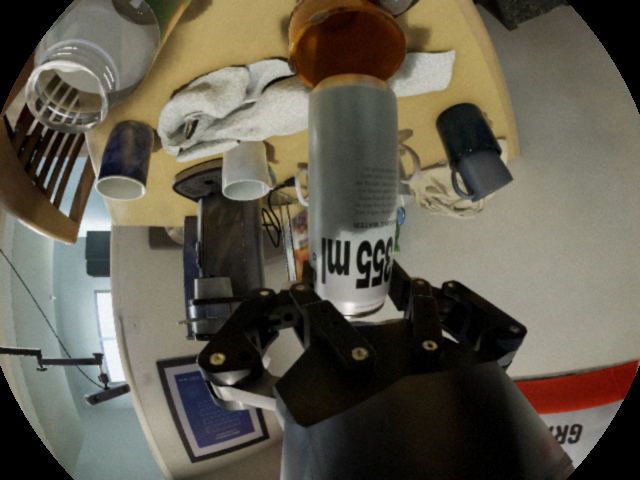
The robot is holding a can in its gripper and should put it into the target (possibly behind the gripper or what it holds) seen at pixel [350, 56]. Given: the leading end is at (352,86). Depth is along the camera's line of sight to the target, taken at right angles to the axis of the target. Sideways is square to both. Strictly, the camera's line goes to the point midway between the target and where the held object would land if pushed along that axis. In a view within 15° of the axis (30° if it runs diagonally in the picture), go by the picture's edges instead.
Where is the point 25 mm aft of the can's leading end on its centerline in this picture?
(353,121)
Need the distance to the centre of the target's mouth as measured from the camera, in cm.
18.9 cm
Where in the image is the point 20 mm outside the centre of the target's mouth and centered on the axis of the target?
(357,72)
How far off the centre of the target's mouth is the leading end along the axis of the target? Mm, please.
30.3 mm
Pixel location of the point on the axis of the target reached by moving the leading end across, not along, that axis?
(360,81)
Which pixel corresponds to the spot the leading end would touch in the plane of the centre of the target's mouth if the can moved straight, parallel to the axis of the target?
(343,61)
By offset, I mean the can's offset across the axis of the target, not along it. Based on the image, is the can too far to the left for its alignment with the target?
Yes
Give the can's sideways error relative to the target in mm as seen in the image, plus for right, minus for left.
-6.4 mm
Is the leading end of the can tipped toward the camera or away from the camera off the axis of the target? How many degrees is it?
21.2 degrees toward
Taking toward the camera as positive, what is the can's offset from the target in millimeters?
-3.0 mm
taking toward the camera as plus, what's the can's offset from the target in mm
-3.0 mm
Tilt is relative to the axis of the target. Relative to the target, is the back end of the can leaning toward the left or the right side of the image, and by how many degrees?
Toward the left side, 16.0 degrees
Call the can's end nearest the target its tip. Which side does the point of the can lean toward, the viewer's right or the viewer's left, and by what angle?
The viewer's right, 16.0°
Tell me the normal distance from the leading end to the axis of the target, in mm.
7.0
